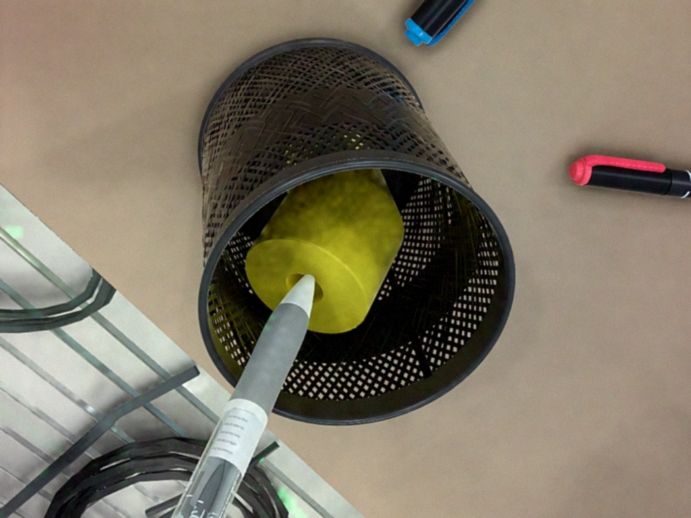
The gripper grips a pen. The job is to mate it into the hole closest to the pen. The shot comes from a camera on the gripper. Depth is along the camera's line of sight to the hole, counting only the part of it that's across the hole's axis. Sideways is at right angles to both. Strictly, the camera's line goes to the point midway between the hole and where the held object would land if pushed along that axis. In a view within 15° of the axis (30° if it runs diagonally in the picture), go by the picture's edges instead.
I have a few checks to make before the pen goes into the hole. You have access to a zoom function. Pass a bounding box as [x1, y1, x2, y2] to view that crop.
[200, 190, 410, 400]
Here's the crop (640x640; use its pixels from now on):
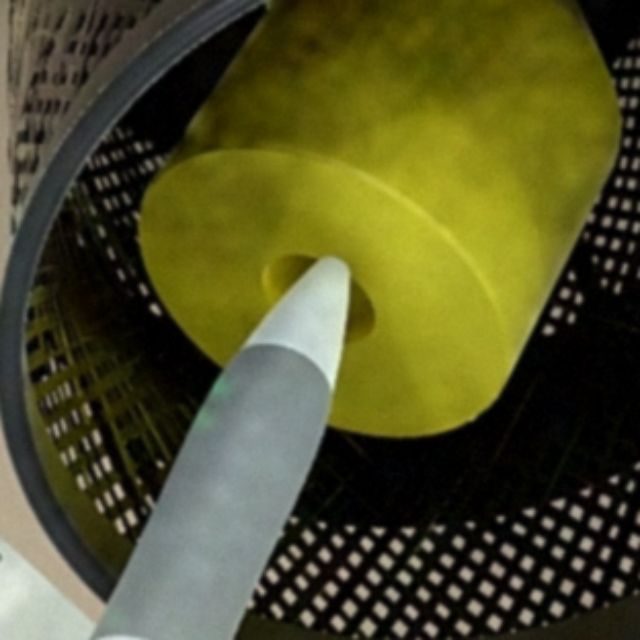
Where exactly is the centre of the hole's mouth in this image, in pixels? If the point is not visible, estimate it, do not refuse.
[318, 299]
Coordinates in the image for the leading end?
[333, 269]
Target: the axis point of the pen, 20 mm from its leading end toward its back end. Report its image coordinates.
[266, 415]
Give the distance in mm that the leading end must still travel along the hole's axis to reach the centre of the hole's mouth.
3 mm
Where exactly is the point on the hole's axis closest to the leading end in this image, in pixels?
[306, 320]
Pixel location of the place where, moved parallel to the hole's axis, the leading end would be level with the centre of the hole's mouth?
[345, 248]
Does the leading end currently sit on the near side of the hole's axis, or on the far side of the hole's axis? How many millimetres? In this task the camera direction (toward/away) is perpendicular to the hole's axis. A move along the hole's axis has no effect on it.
9 mm to the near side
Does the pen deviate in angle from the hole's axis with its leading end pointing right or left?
Left
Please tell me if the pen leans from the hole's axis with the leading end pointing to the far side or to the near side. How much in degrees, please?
8° to the far side
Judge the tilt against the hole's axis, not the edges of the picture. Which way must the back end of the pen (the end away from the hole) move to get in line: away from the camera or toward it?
Away from the camera
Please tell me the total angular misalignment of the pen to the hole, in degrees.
9
